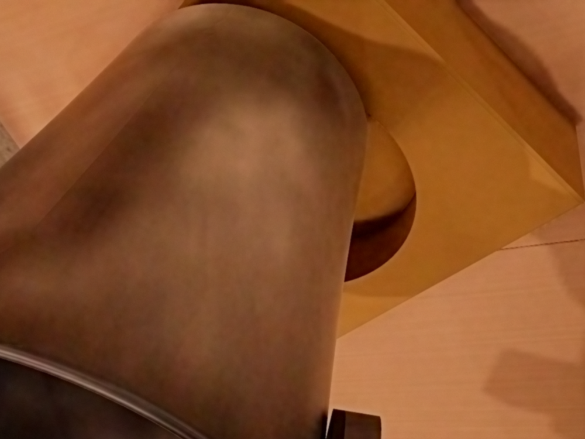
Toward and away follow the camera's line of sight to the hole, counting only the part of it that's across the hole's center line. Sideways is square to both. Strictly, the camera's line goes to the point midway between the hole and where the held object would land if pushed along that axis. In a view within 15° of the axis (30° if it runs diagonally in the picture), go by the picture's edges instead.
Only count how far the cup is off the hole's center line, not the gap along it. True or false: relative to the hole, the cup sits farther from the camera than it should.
False
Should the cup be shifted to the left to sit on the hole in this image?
No
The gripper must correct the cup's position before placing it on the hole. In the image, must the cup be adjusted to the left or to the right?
To the right
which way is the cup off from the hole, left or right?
left
